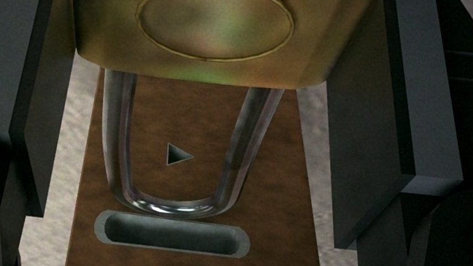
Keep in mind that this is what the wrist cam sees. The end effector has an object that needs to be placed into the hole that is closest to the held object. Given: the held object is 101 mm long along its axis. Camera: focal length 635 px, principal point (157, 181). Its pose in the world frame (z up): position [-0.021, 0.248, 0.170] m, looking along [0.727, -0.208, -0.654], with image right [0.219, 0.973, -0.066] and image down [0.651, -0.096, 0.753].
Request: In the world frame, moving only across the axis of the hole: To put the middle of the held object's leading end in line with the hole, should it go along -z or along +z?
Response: +z

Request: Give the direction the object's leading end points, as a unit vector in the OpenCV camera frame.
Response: [-0.06, 0.42, 0.90]

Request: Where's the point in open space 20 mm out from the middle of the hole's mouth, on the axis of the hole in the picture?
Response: (184, 184)

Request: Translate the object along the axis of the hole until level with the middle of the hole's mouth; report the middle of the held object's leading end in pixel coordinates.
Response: (167, 227)

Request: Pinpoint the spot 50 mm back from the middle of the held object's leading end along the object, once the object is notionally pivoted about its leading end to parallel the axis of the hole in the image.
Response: (204, 58)

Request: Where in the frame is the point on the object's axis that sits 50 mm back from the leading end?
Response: (192, 111)

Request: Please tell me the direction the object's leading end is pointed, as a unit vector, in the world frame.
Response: [0.92, -0.29, -0.27]

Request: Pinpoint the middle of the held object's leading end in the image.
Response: (170, 213)

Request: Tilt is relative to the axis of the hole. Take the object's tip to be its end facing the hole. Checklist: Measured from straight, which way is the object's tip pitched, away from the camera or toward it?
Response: The tip is pitched 16° away from the camera.

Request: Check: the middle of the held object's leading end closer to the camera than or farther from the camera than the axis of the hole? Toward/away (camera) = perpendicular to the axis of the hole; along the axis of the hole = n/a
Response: farther

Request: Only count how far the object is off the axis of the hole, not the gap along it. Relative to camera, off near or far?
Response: Far

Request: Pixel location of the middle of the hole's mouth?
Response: (172, 233)

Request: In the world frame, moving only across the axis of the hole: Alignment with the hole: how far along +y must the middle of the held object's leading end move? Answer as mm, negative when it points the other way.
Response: 1.5

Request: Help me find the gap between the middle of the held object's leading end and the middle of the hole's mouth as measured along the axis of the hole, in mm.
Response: 6.0 mm

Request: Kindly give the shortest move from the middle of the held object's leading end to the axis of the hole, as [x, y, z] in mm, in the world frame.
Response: [0.5, 1.5, 1.8]
